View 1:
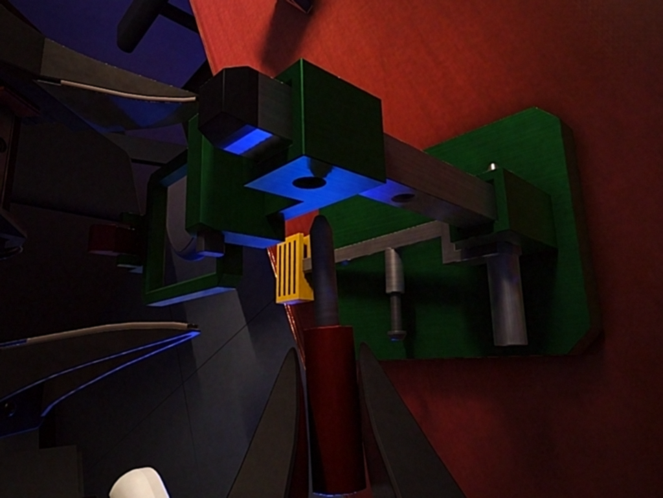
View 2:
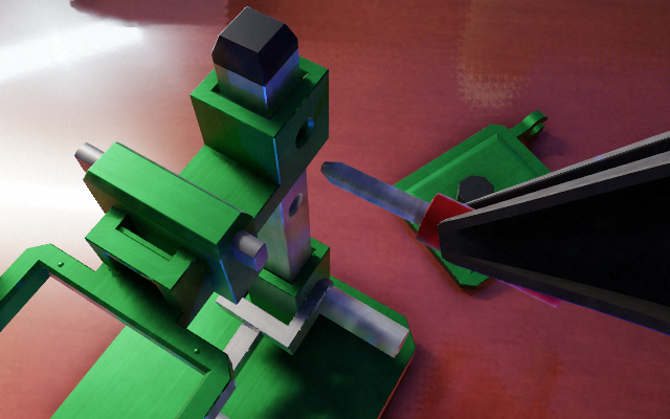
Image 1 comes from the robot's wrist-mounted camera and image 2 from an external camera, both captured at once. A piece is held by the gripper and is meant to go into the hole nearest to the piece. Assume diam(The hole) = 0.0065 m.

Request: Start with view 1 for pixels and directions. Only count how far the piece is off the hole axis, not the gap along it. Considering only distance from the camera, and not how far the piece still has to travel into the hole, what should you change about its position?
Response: Move it closer to the camera

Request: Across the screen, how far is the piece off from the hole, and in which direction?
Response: 2 mm to the right

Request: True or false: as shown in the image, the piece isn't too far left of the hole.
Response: True

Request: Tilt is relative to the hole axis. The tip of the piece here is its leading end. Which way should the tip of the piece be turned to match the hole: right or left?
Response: Right
